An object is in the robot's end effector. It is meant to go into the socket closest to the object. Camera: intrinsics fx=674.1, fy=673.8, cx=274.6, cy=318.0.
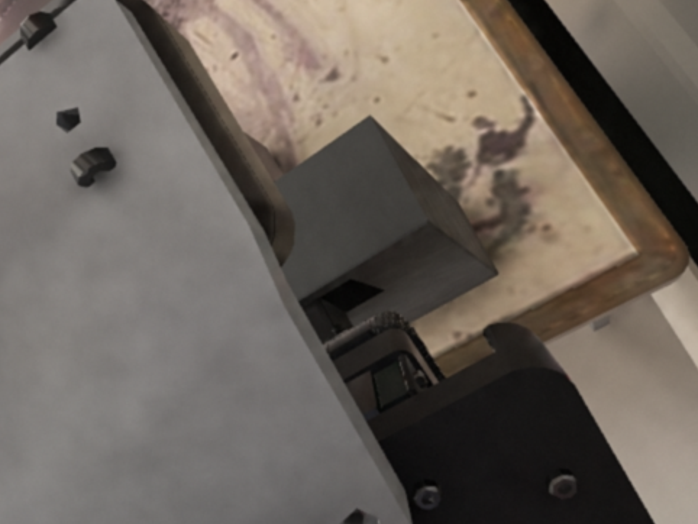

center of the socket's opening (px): (331,307)
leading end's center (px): (295,324)
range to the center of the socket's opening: 19.6 cm
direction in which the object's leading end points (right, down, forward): [-0.40, -0.87, 0.27]
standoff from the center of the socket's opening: 0.1 mm
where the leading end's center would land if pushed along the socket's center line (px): (295,323)

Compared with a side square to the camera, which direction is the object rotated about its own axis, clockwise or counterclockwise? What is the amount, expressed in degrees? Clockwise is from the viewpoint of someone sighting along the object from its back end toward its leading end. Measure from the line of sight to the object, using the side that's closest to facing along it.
counterclockwise, 14 degrees

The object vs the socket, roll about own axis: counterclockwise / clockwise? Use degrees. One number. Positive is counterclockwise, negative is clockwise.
-8

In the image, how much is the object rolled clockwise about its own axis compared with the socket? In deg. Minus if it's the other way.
8

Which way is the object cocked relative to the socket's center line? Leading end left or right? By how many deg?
0 degrees
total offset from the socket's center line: 11.3 mm
